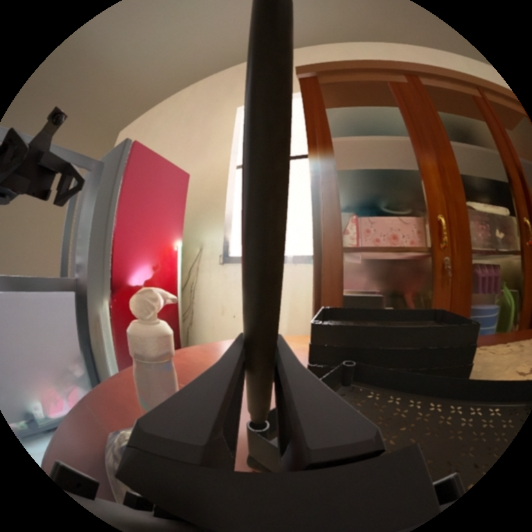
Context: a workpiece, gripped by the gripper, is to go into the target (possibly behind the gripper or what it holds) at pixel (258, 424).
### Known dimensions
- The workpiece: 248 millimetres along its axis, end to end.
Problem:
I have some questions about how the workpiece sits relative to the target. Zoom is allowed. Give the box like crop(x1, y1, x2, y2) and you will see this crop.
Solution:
crop(200, 340, 300, 440)
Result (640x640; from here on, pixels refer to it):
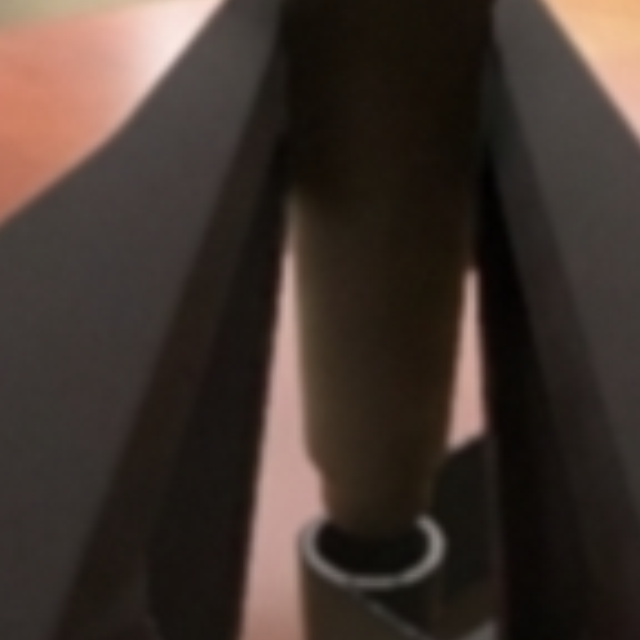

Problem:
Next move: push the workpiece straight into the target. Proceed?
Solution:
Not yet. Swing the workpiece's tail end 26.1 deg farther from the camera, pivoting on its leading end. Shift the workpiece 2.7 mm closer to the camera. Then push it straight in.

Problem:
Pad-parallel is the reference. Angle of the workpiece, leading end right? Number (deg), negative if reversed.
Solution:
0.1

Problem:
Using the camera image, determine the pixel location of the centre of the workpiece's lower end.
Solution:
[375, 494]

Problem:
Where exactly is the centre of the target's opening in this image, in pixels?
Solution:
[372, 543]

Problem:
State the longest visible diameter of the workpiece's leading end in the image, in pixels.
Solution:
110

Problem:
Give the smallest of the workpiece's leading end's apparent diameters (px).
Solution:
91

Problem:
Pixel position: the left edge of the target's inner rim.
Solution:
[315, 540]

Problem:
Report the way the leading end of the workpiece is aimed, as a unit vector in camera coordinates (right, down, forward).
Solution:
[-0.03, 0.91, 0.40]

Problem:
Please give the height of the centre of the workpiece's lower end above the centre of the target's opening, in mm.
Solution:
6.3

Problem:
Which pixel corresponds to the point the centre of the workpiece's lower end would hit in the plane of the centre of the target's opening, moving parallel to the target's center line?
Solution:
[374, 529]

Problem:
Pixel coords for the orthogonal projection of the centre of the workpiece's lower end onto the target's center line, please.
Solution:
[373, 507]

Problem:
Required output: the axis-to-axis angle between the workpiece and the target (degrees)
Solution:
26.1
